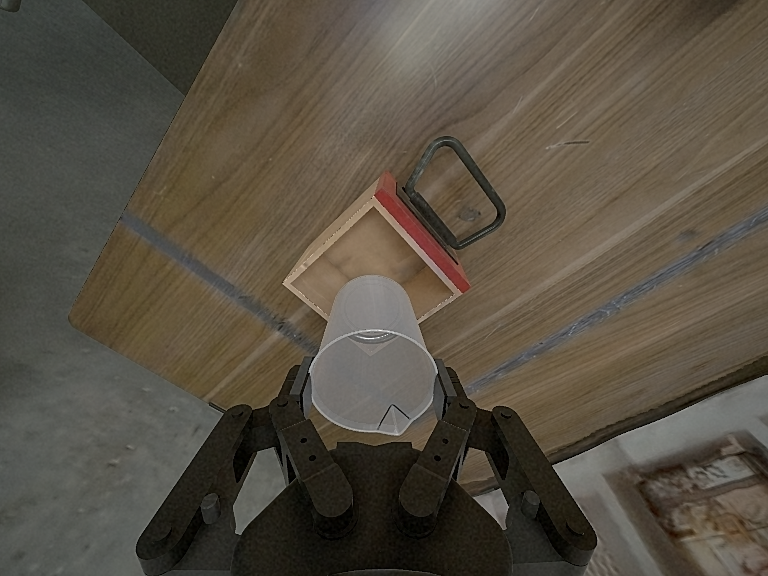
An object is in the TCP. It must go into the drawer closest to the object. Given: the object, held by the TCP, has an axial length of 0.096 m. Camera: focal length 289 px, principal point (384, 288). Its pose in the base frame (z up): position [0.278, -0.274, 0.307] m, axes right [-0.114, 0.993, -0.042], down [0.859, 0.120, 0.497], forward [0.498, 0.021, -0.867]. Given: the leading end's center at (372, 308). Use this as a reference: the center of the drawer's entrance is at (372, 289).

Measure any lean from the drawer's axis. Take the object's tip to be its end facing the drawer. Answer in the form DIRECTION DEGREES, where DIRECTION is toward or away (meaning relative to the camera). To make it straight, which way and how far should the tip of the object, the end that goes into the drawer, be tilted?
toward 6.8
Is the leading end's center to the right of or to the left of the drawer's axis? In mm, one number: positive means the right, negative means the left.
3
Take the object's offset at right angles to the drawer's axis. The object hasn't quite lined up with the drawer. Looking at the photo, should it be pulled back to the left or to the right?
It should be pulled back to the left.
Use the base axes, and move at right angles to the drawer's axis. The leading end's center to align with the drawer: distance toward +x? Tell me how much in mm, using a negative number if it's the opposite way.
-15
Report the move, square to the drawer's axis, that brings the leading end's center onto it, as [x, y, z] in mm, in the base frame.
[-15.1, -2.1, 0.0]
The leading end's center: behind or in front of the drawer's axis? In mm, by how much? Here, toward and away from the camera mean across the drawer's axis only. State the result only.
Behind, 15 mm
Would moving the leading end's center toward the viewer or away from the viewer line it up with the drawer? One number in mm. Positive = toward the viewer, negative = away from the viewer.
15
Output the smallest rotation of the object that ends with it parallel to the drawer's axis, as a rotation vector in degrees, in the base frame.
[4, 7, 0]
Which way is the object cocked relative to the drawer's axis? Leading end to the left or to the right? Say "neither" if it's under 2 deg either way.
Left
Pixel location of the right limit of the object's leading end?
(405, 311)
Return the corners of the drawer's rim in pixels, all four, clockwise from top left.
(289, 283), (373, 205), (455, 294), (371, 351)
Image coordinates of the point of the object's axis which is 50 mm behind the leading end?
(372, 340)
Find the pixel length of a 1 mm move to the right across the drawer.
1.1
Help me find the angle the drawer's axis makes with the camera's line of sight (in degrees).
30.4 deg
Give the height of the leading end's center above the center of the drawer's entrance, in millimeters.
7 mm
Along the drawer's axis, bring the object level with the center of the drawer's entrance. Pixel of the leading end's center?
(372, 303)
